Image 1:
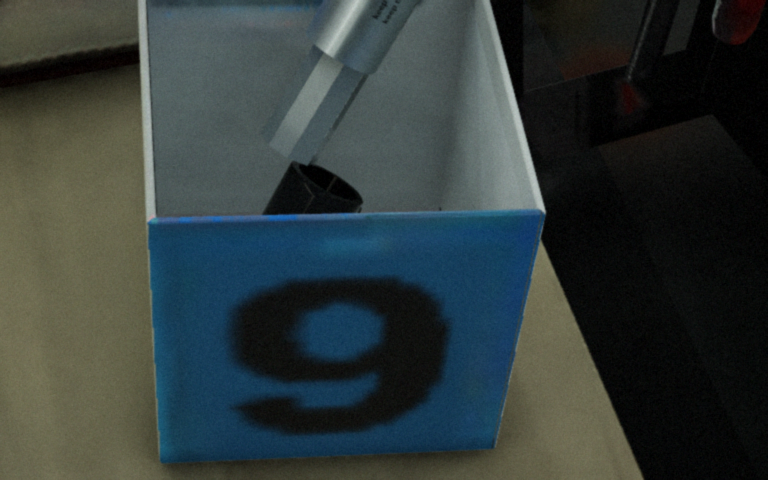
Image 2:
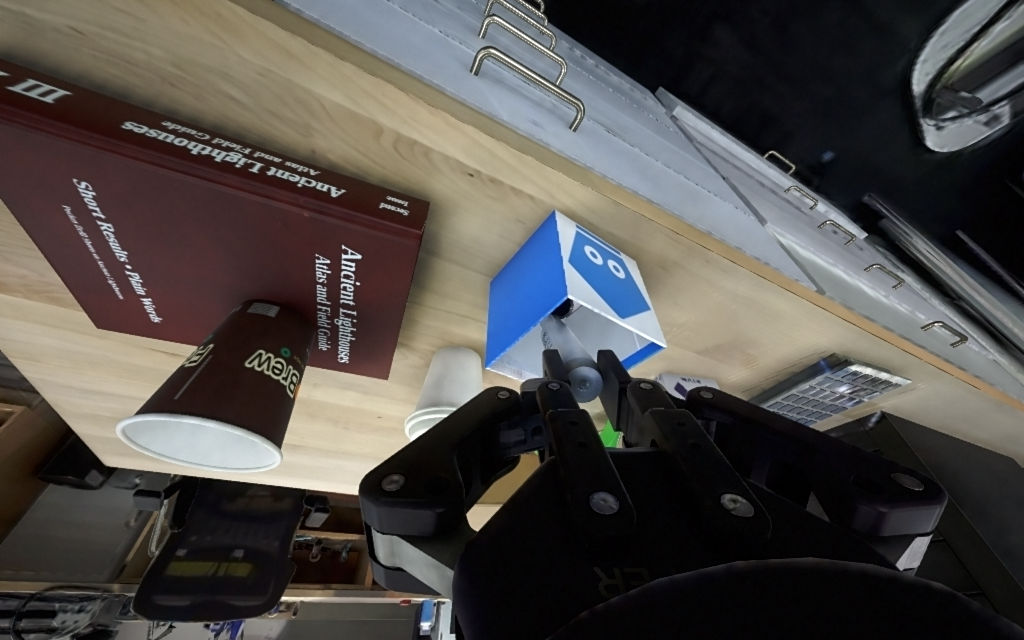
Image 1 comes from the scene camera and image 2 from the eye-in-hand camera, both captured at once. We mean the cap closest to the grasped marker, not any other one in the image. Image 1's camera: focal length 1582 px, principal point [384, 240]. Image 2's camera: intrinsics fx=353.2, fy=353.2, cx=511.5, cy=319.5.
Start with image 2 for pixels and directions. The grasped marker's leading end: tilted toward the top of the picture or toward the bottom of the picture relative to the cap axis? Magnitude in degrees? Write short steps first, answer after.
Leading end at [550, 324]
50 mm back along its center line: [560, 340]
If it were straight, that would be at [557, 338]
The difference has a component of 2.0 px toward the bottom of the picture
At about 1.55 px/mm, that's 2.0 / 1.55 = 1.3 mm
Its tail end leans asin(1.3 / 50) = 1° that way, so its leading end points toward the top of the picture
Final answer: Up, 1°
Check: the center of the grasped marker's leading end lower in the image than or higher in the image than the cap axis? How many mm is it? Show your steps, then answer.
Leading end at [550, 324], cap at [559, 305]
Gap along the axis ≈ 4.5 mm
Pushed straight in, it lands at [550, 323]
Its miss has a component of 17.8 px toward the bottom of the picture
Scale that way ≈ 1.27 px/mm
Offset = 17.8 / 1.27 = 14.0 mm
Final answer: Lower, 14.0 mm
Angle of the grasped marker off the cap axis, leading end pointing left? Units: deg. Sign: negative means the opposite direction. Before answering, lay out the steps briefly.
Leading end at [550, 324]
50 mm back along its center line: [560, 340]
If it were straight, that would be at [557, 338]
The difference has a component of 3.1 px right
At about 1.59 px/mm, that's 3.1 / 1.59 = 1.9 mm
Its tail end leans asin(1.9 / 50) = 2° that way, so its leading end points left
Final answer: 2
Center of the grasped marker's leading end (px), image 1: [288, 147]
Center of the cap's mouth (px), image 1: [327, 181]
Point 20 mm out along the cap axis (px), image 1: [364, 118]
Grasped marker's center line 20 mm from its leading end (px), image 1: [326, 84]
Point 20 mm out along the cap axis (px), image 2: [562, 309]
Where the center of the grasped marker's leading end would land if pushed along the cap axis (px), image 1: [279, 162]
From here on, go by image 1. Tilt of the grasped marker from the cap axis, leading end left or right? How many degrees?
Left, 1°
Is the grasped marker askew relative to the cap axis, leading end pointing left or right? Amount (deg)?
Left, 1°
